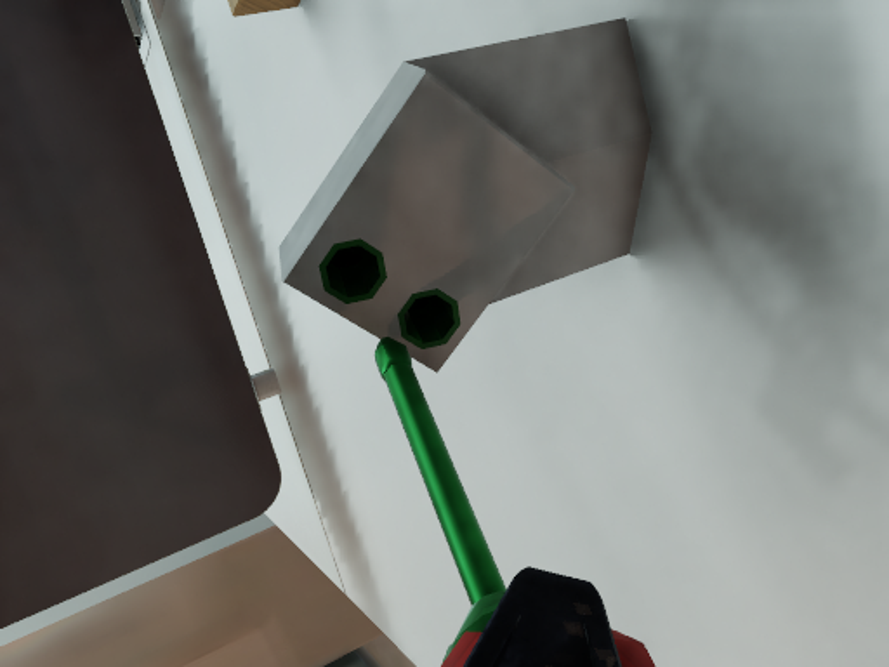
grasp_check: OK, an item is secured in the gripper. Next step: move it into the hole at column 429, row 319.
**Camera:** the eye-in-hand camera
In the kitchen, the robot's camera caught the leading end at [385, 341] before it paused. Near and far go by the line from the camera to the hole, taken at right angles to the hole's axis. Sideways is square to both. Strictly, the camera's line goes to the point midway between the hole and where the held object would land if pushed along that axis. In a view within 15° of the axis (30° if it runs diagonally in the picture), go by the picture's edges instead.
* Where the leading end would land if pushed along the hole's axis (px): [383, 337]
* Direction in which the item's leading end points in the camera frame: [-0.32, -0.66, 0.68]
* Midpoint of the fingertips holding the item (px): [551, 655]
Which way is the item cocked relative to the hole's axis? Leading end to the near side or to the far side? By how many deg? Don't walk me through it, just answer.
22 degrees to the near side
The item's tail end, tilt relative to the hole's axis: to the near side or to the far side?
Far side
